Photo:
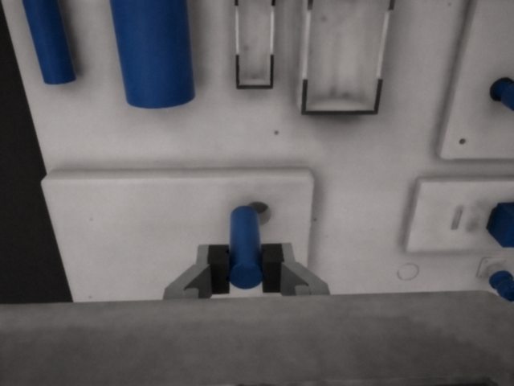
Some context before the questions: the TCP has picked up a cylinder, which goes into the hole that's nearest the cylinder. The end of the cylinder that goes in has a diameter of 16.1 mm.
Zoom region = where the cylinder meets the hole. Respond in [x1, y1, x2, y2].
[180, 180, 300, 300]
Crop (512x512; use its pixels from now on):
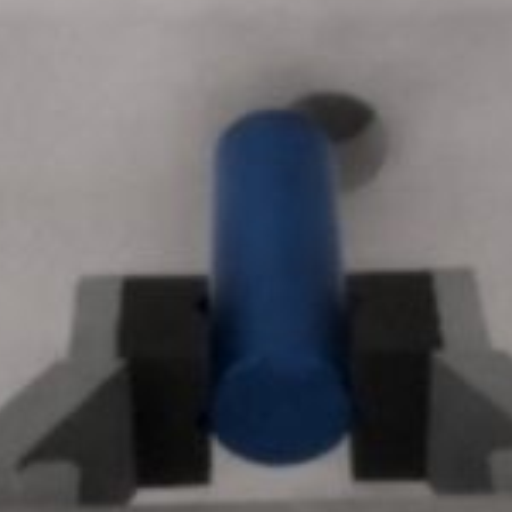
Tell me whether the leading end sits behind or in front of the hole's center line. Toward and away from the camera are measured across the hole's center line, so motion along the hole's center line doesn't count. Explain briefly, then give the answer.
Leading end at (273, 159), hole at (326, 146)
Gap along the axis ≈ 8.6 mm
Pushed straight in, it lands at (273, 125)
Its miss has a component of 23.7 px toward the viewer
Scale that way ≈ 6.28 px/mm
Offset = 23.7 / 6.28 = 3.8 mm
=> in front
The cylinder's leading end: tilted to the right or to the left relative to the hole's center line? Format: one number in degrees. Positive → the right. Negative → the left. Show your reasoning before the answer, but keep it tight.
Leading end at (273, 159)
30 mm back along its center line: (278, 301)
If it were straight, that would be at (276, 298)
The difference has a component of 1.7 px to the right
At about 8.54 px/mm, that's 1.7 / 8.54 = 0.2 mm
Its tail end leans asin(0.2 / 30) = 0° that way
=> 0
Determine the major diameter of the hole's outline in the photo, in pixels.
122 px
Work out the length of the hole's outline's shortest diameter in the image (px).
104 px
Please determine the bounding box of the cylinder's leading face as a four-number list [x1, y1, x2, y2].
[213, 107, 334, 209]
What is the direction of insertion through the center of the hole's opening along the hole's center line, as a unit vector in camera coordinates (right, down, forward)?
[-0.04, -0.49, 0.87]
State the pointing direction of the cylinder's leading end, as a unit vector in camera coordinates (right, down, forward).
[-0.05, -0.50, 0.86]
